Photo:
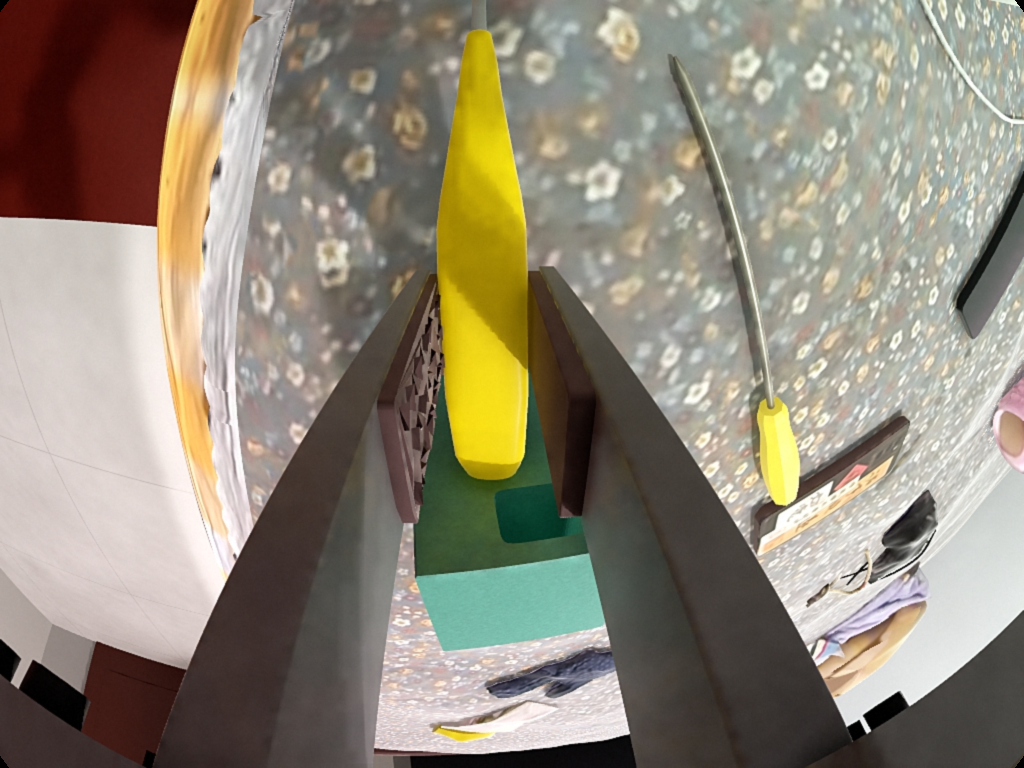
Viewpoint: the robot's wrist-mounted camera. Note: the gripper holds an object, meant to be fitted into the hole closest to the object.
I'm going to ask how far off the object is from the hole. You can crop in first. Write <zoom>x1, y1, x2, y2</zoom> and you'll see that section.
<zoom>310, 170, 730, 590</zoom>
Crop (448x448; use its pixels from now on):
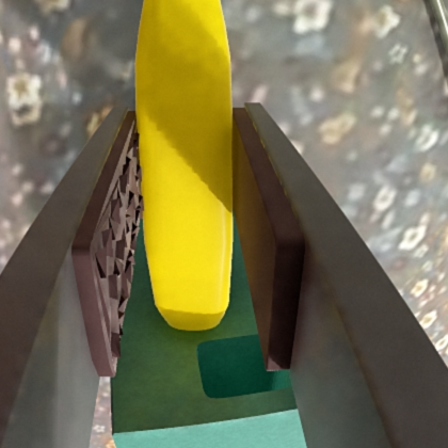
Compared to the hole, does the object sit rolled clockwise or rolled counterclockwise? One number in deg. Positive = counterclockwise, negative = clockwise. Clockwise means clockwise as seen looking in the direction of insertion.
-11
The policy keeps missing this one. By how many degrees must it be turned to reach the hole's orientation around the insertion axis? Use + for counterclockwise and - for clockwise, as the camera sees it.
11°
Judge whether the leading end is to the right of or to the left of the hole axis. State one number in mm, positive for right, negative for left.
-12.0
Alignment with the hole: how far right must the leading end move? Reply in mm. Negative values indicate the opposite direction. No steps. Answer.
12.0
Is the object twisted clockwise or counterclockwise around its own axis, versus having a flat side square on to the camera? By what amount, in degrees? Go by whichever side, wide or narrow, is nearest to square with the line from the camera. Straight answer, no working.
clockwise, 5°
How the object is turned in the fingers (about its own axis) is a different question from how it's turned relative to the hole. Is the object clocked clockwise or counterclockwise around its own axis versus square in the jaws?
clockwise
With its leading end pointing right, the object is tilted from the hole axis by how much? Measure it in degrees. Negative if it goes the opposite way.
1
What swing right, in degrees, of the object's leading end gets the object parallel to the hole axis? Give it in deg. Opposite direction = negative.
-1
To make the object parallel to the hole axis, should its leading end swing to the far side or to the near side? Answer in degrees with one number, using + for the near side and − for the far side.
-10
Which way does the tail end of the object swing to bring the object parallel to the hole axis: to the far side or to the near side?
near side
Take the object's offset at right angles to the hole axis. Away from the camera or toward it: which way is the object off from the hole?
away
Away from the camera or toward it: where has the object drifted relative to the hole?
Away from it
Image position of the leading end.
(193, 317)
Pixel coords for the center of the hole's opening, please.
(244, 364)
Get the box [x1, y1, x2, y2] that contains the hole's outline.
[194, 331, 297, 400]
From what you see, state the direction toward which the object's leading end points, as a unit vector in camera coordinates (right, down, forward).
[0.01, 0.89, 0.45]
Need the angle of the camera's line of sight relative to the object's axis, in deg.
53°
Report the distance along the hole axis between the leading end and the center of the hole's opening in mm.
1.7 mm
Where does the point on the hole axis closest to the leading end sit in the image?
(244, 359)
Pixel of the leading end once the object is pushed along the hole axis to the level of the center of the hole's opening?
(193, 322)
